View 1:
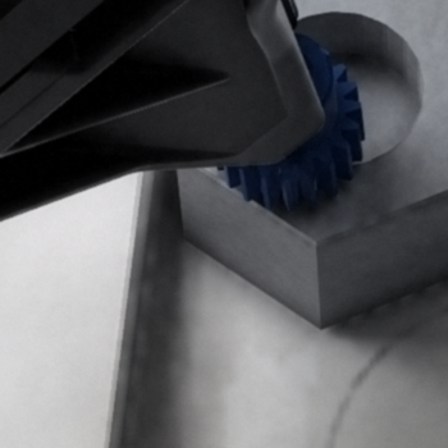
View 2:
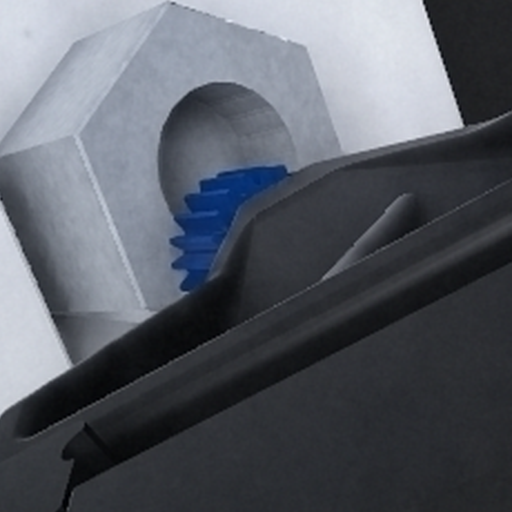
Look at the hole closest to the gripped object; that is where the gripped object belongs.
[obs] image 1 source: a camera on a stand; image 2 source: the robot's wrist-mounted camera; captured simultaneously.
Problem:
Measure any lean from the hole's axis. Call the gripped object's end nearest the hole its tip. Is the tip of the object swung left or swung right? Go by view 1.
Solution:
It's swung right.
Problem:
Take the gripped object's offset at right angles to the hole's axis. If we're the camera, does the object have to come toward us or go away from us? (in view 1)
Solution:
away from us
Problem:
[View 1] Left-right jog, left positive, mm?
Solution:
-7 mm
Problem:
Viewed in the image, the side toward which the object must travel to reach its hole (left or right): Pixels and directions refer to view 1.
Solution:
Right
